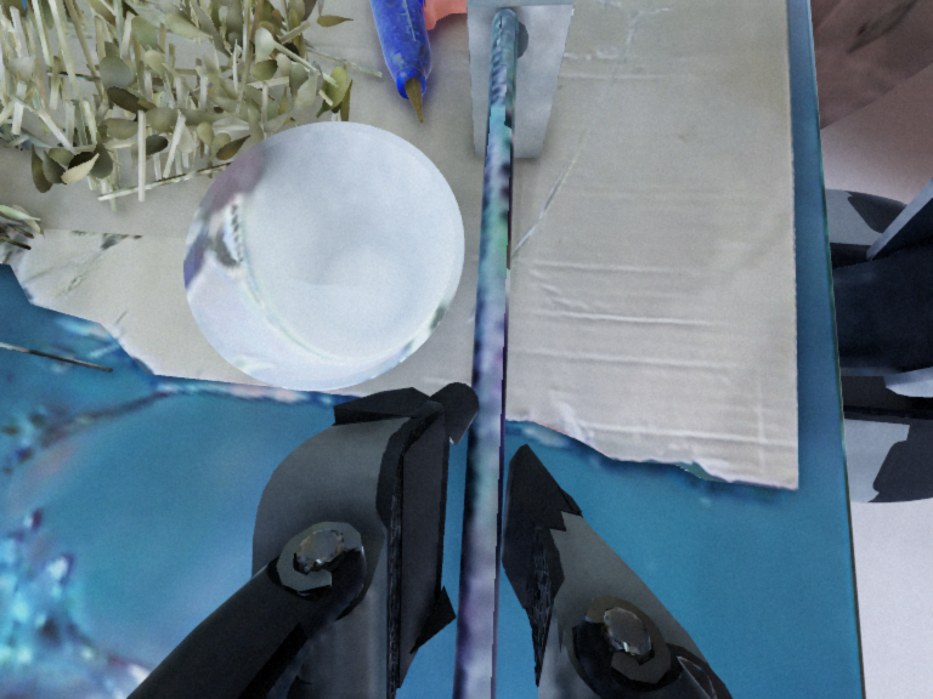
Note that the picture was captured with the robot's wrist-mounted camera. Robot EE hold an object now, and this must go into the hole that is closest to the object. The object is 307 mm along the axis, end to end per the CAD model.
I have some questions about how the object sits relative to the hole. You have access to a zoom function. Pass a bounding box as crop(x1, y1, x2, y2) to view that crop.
crop(430, 0, 570, 140)
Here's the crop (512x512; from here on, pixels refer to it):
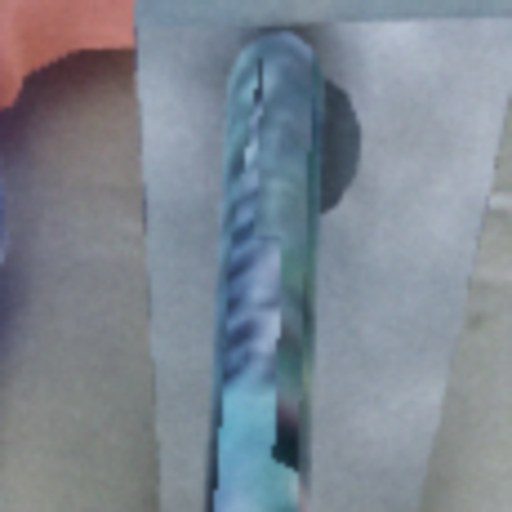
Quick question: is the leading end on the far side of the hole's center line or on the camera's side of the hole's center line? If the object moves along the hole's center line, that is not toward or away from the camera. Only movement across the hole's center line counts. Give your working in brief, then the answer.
Leading end at (274, 95), hole at (293, 153)
Gap along the axis ≈ 3.0 mm
Pushed straight in, it lands at (276, 71)
Its miss has a component of 83.0 px towards the camera
Scale that way ≈ 10.93 px/mm
Offset = 83.0 / 10.93 = 7.6 mm
=> camera's side
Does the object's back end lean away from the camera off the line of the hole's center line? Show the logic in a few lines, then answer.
If it were straight, the object would be seen about 35° from end-on
It's seen about 32° from end-on
Its back end leans 35 - 32 = 3° towards the camera, so its leading end points away from the camera
=> no
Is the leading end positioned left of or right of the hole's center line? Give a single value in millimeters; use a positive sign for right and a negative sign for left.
-2.4
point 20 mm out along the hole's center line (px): (285, 306)
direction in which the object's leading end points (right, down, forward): [0.06, -0.98, 0.18]
